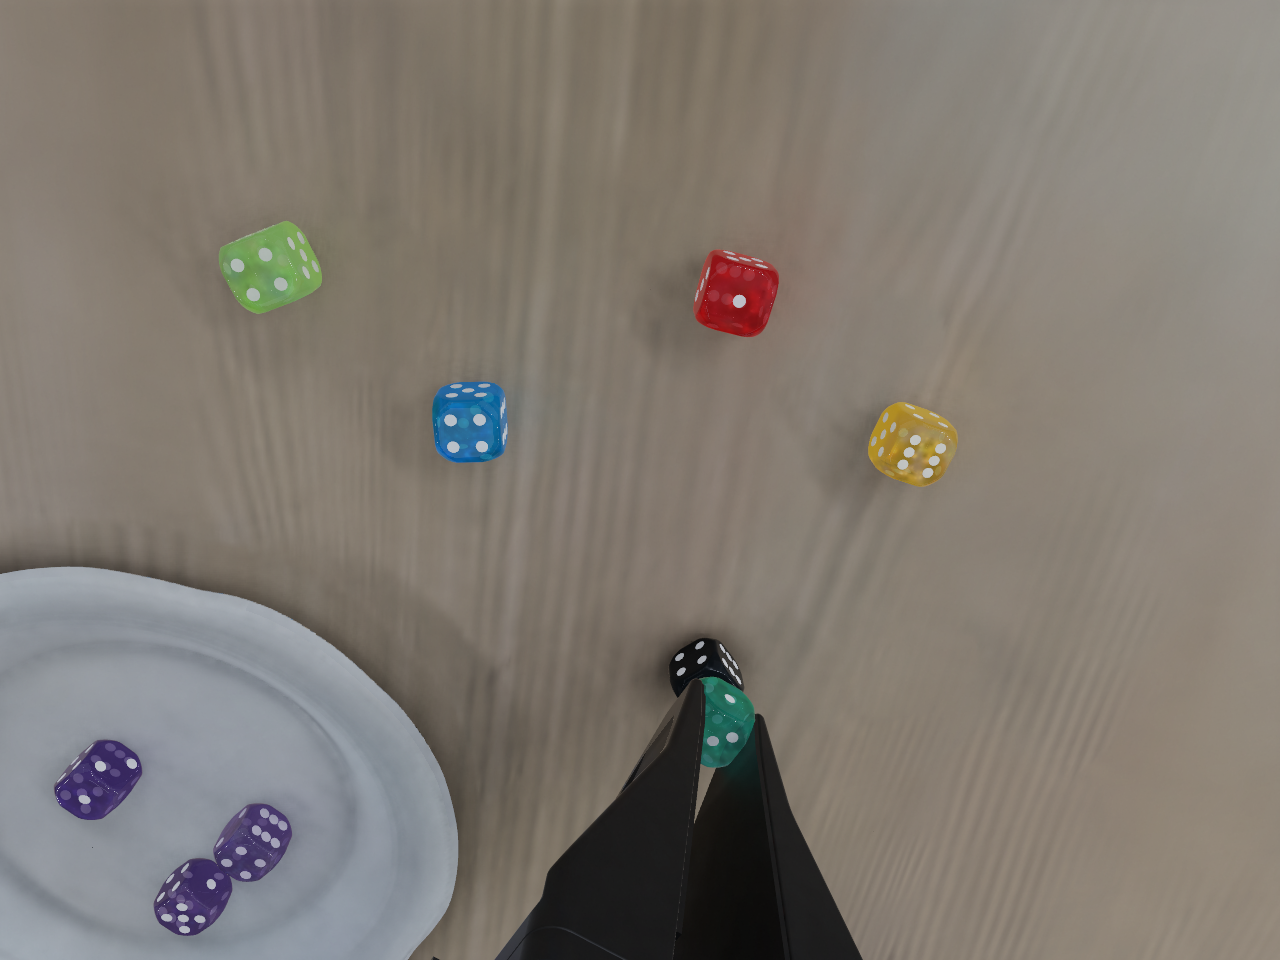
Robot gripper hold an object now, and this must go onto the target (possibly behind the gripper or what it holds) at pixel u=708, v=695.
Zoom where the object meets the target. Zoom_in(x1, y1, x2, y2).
zoom_in(620, 560, 840, 780)
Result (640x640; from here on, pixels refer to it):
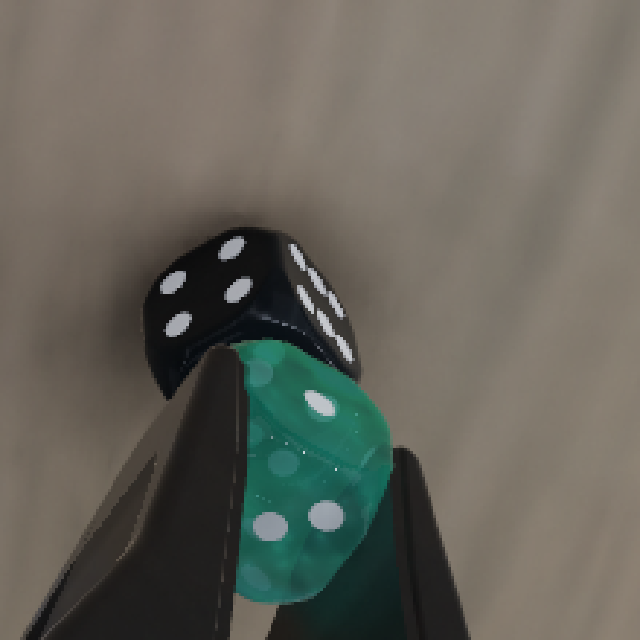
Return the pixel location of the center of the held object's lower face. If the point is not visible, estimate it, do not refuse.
[270, 417]
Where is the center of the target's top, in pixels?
[258, 394]
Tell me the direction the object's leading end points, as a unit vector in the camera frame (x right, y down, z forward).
[0.07, -0.34, 0.94]
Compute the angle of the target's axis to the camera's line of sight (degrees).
37.9°
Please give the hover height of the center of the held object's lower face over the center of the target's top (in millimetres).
9 mm
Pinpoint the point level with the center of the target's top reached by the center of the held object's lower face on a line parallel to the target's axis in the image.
[258, 343]
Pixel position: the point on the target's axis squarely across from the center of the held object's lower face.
[269, 469]
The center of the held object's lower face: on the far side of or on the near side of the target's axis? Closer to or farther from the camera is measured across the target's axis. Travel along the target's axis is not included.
near side
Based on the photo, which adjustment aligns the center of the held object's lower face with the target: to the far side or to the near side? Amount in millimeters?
far side, 5 mm
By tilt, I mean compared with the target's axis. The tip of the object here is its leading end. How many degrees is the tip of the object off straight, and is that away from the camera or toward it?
5.3°, away from the camera
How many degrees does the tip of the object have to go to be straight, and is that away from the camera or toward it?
5.3°, toward the camera
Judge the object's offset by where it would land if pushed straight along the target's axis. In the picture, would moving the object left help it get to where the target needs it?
Yes
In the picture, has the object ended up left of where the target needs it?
No
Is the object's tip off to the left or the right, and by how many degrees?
The right, 4.9°
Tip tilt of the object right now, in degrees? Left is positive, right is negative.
-4.9°
